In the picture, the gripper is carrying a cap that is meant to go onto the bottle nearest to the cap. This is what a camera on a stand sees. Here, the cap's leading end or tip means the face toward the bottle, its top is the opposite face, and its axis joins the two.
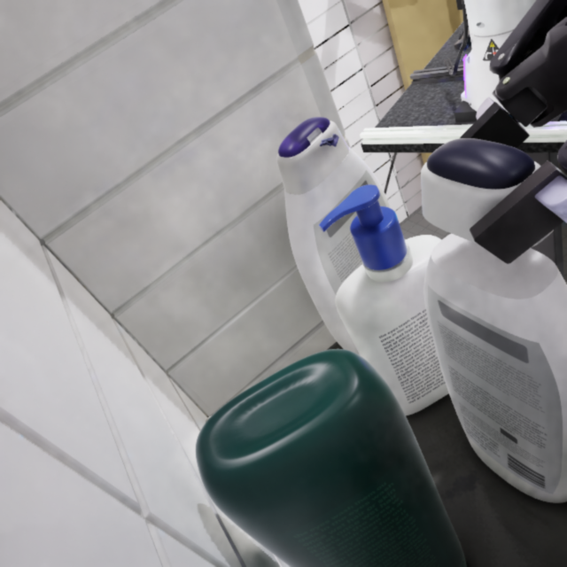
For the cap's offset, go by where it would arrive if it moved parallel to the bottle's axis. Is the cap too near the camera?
No

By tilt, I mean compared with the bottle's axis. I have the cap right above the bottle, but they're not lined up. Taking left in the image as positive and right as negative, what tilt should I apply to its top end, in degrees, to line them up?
2.0°

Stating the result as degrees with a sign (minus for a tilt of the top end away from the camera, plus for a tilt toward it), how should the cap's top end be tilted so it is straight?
+1.6°

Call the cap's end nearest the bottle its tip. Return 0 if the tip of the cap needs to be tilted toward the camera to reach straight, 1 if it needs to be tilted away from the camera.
1

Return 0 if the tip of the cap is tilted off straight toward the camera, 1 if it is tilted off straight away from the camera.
0

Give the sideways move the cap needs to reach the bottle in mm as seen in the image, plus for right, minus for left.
-1.0 mm

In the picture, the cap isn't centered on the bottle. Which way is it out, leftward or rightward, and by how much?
Rightward, 1.0 mm
